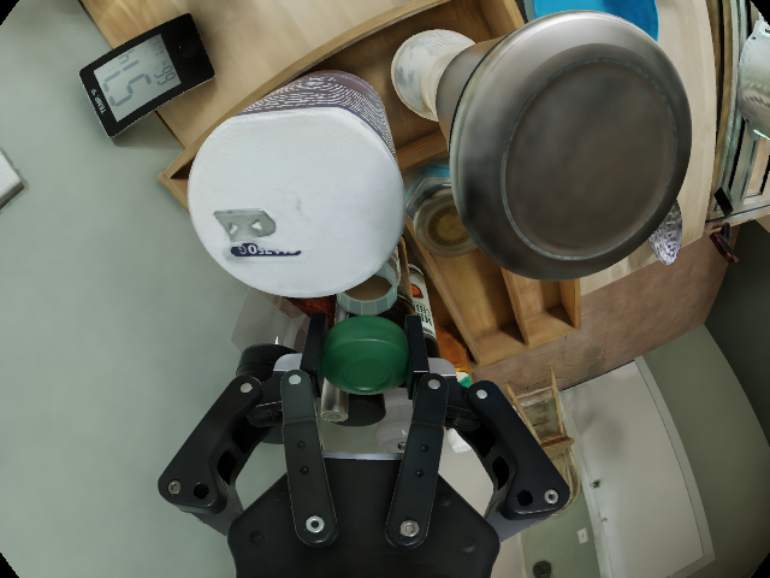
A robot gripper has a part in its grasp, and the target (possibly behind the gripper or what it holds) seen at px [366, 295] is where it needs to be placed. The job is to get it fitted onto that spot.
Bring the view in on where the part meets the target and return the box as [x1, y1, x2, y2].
[260, 220, 430, 390]
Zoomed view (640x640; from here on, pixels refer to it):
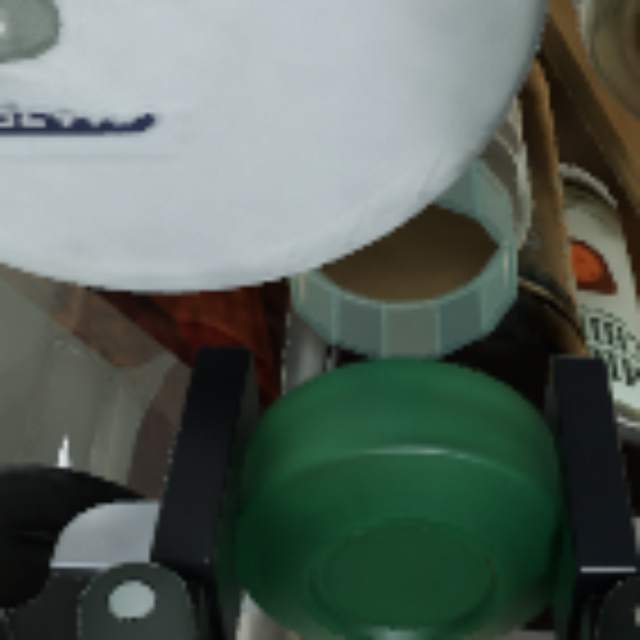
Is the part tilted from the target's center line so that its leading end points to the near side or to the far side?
far side
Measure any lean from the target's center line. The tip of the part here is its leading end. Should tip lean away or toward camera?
toward
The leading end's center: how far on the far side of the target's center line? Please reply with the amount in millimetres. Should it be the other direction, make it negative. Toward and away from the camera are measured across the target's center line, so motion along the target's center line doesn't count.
-0.2
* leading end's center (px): (401, 472)
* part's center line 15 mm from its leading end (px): (402, 564)
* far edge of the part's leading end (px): (403, 568)
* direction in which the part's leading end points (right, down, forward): [-0.05, -0.61, 0.79]
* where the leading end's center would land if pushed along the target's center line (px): (399, 282)
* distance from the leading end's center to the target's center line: 0.6 mm
